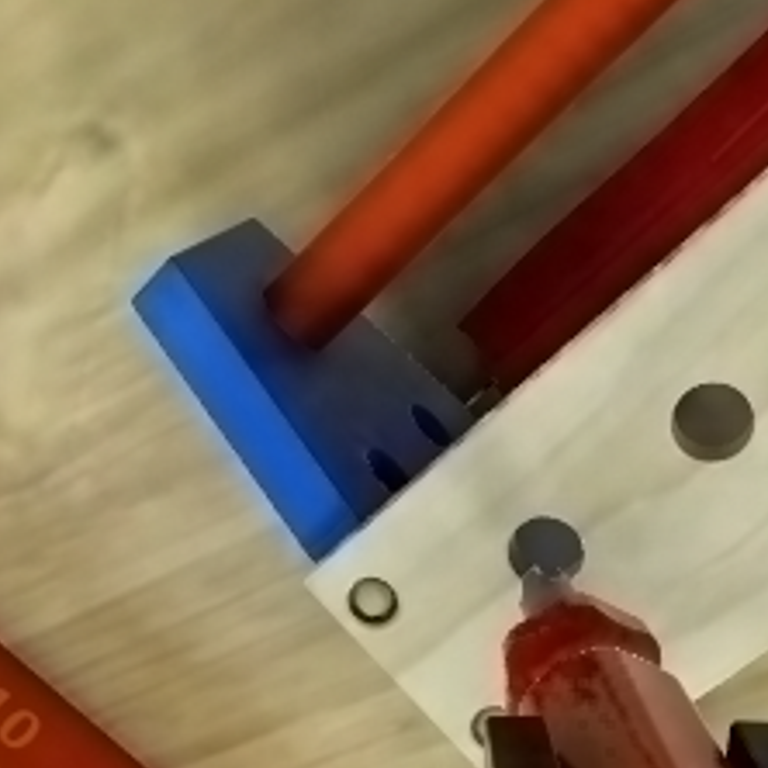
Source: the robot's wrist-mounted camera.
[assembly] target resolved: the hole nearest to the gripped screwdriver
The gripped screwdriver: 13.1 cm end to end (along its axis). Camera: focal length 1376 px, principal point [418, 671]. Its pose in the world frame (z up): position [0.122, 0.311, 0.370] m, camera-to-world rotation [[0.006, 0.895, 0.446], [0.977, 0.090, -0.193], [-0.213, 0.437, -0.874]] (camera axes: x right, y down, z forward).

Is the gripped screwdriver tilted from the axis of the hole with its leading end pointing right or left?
left
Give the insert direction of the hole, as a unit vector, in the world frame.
[0.00, 0.00, -1.00]
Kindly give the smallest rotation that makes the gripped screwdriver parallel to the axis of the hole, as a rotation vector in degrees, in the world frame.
[14, 7, 0]
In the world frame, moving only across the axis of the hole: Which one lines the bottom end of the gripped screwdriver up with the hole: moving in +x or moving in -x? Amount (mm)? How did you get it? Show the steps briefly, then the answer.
Move right ≈ -0.1 mm, along [0.29, 0.96, 0.00]
Move away from the camera ≈ -2.5 mm, along [0.96, -0.29, 0.00]
x: -0.1 × 0.29 + -2.5 × 0.96 = -2.4 mm
Answer: 2.4 mm -x
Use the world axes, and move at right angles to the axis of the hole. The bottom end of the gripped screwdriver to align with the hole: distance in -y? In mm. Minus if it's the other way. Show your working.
Move right ≈ -0.1 mm, along [0.29, 0.96, 0.00]
Move away from the camera ≈ -2.5 mm, along [0.96, -0.29, 0.00]
y: -0.1 × 0.96 + -2.5 × -0.29 = 0.6 mm
Answer: -0.6
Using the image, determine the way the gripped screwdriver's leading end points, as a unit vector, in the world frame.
[0.11, -0.25, -0.96]
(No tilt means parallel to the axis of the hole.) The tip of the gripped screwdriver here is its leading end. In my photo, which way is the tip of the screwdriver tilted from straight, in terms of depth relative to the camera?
Away from the camera
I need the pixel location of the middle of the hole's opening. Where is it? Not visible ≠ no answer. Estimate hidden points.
[545, 553]
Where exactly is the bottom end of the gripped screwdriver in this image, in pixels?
[537, 575]
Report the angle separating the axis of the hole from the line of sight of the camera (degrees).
23
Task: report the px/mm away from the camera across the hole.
4.8
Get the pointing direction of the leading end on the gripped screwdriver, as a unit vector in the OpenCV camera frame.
[-0.03, -0.34, 0.94]
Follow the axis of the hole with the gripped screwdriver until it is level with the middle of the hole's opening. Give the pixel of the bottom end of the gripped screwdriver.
[541, 564]
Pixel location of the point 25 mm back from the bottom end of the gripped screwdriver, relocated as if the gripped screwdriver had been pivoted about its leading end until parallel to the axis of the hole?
[518, 628]
